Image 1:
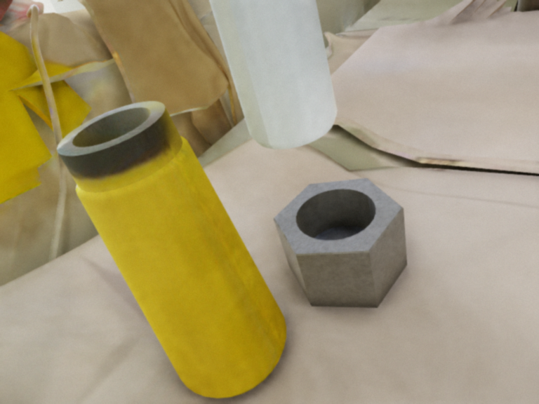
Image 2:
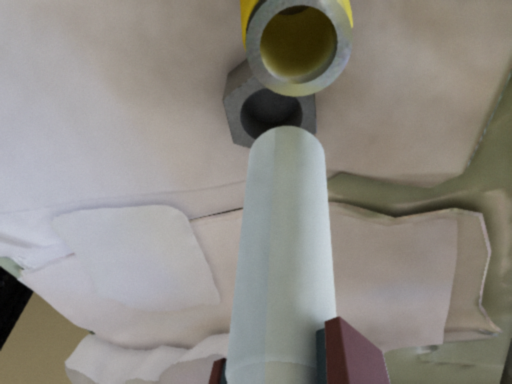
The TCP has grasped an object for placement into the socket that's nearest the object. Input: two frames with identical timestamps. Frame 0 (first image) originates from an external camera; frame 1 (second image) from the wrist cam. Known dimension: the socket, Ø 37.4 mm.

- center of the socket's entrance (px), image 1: (334, 212)
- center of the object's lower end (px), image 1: (293, 126)
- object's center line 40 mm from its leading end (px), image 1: (268, 24)
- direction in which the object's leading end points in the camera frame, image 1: [0.26, 0.74, 0.62]
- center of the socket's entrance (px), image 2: (271, 117)
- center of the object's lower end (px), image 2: (286, 155)
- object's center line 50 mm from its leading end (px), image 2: (285, 228)
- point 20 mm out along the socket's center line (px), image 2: (271, 135)
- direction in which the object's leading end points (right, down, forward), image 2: [0.08, -0.63, 0.77]
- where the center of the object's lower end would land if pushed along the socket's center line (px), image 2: (283, 108)
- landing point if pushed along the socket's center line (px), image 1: (315, 214)

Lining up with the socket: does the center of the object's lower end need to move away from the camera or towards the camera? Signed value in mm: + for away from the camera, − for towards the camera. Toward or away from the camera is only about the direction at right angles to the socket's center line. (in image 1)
-2.0

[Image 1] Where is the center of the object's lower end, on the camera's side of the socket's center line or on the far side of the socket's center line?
far side

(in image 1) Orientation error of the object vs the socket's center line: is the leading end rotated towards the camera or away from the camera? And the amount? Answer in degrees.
away, 4°

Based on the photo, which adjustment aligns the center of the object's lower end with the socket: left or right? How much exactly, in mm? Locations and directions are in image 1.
right, 9.1 mm

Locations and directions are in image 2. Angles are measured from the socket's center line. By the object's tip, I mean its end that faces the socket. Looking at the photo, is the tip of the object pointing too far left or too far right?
It's pointing too far right.

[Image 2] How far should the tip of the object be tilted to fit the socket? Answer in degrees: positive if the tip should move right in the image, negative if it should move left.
-2°

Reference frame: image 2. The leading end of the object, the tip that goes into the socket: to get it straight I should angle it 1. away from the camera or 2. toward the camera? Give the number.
2

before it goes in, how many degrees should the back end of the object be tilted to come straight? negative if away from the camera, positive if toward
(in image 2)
-3°
